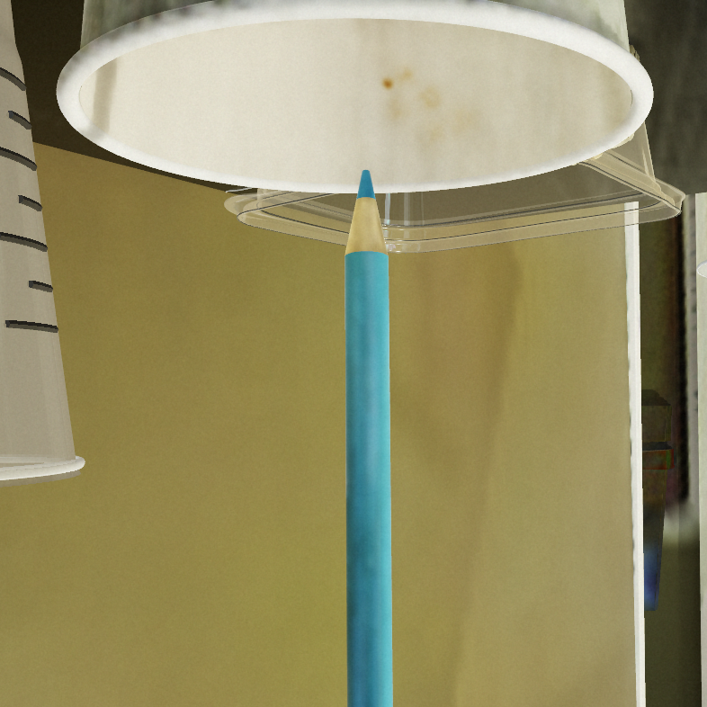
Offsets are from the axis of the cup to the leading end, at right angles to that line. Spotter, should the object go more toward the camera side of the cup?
Yes

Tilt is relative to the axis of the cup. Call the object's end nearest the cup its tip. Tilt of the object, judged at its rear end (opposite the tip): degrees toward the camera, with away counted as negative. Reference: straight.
7°

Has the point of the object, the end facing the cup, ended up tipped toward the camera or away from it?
Away from it

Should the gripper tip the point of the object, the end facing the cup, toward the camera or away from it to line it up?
Toward the camera
